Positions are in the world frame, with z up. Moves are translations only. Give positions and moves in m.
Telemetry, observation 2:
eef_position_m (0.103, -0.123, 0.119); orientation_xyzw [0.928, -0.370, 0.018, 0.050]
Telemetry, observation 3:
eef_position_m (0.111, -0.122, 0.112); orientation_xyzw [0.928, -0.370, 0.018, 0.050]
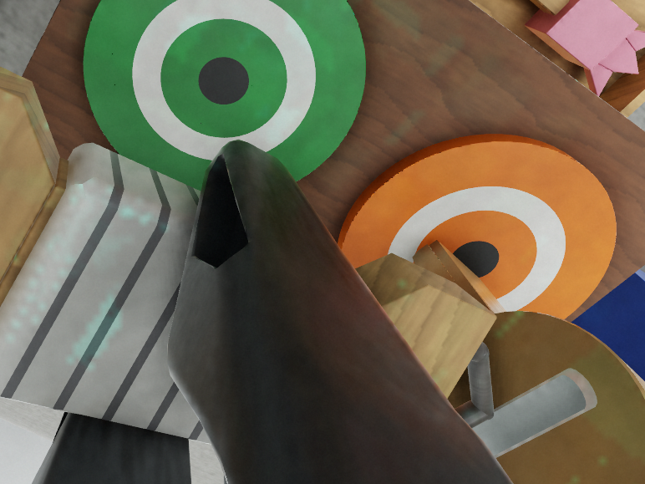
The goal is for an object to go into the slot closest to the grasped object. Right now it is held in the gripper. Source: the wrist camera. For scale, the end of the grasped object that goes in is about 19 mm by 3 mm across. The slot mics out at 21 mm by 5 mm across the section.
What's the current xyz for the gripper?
(0.111, -0.122, 0.112)
